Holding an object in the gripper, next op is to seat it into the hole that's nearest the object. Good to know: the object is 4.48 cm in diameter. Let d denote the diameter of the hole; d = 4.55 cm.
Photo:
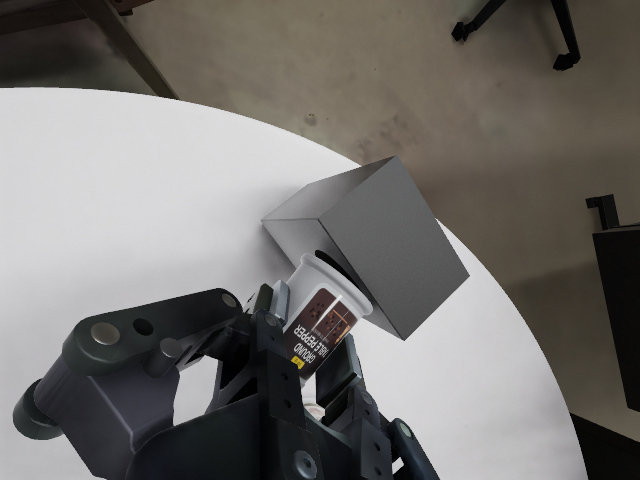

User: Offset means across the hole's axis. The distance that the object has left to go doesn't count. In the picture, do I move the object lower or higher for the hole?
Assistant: Move it lower in the picture.
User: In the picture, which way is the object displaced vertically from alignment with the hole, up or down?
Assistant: Up
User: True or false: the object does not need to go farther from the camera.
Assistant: False
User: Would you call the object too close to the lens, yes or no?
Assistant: Yes
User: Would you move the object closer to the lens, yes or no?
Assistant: No
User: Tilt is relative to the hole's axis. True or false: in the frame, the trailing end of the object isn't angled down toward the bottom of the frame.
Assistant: False
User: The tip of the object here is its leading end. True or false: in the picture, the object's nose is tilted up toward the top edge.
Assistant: True
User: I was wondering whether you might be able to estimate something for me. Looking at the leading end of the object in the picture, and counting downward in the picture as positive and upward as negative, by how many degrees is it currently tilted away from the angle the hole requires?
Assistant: -9°
